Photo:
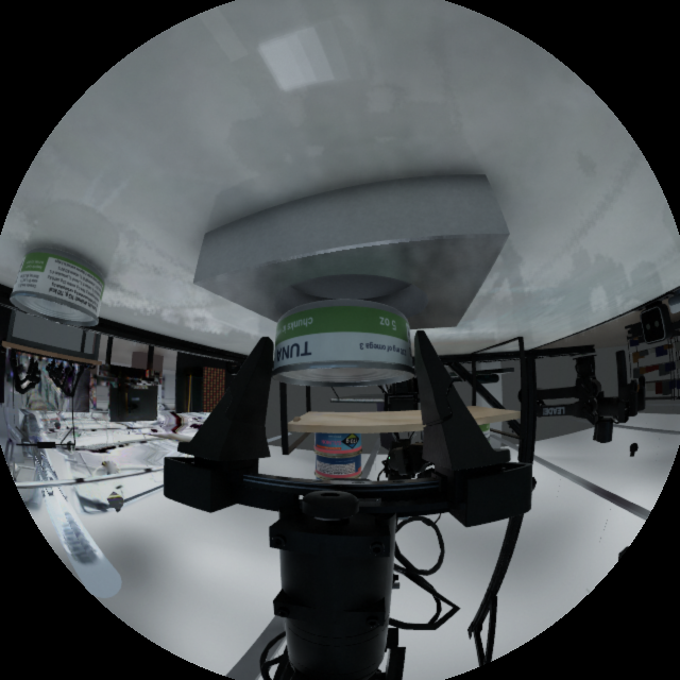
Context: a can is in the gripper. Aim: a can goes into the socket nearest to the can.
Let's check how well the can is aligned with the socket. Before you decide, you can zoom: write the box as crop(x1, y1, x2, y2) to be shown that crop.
crop(180, 190, 460, 470)
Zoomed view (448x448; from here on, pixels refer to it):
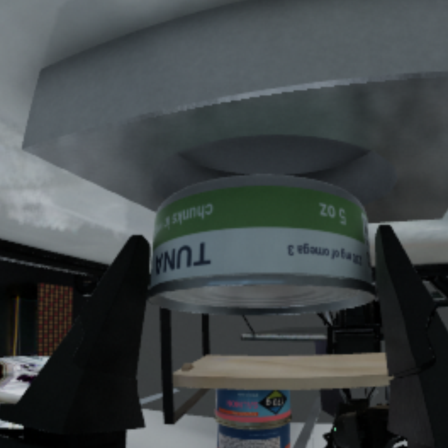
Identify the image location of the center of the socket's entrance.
(273, 188)
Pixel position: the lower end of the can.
(260, 216)
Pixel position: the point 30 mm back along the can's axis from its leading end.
(261, 291)
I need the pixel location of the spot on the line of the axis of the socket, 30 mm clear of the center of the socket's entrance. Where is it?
(274, 274)
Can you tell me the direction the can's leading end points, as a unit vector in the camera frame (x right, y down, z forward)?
[-0.01, -0.96, 0.29]
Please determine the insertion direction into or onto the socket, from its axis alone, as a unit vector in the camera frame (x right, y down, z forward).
[0.00, -0.98, 0.19]
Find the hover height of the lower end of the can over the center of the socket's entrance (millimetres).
4.6 mm
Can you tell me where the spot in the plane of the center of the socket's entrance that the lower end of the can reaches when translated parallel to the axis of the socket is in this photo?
(260, 205)
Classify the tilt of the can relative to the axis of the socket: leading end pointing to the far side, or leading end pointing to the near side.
far side
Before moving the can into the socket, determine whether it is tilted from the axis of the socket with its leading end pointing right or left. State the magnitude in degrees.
left, 0.6 degrees
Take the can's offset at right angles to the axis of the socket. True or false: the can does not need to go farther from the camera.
True
